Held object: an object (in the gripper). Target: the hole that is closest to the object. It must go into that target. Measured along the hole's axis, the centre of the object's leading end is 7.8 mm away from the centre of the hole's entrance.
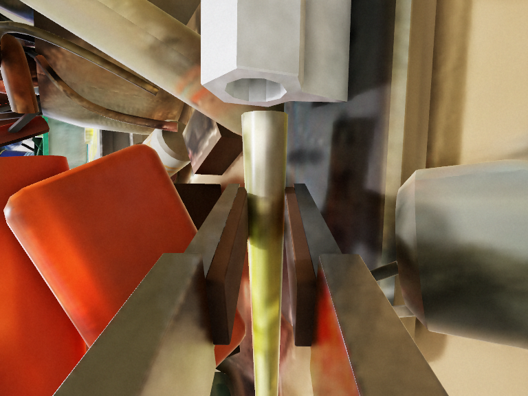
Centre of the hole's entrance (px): x=255, y=91
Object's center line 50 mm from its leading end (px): x=265, y=267
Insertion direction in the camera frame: [0.02, -1.00, -0.06]
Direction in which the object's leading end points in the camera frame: [-0.01, -0.99, -0.17]
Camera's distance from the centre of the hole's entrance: 8.7 cm
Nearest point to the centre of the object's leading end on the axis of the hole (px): x=255, y=116
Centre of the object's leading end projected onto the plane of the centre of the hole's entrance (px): x=265, y=88
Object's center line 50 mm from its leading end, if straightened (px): x=261, y=274
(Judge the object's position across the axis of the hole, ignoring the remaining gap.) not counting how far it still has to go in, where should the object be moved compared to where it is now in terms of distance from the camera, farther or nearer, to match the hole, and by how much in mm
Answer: farther, 2 mm
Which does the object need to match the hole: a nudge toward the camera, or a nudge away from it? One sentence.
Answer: It needs a nudge away from the camera.
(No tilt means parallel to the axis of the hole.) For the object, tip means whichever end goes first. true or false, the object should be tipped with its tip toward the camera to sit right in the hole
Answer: false
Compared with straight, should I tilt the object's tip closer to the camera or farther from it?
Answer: Farther from the camera.
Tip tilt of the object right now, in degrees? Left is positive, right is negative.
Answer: +1.7°
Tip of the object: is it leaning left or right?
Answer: Left.
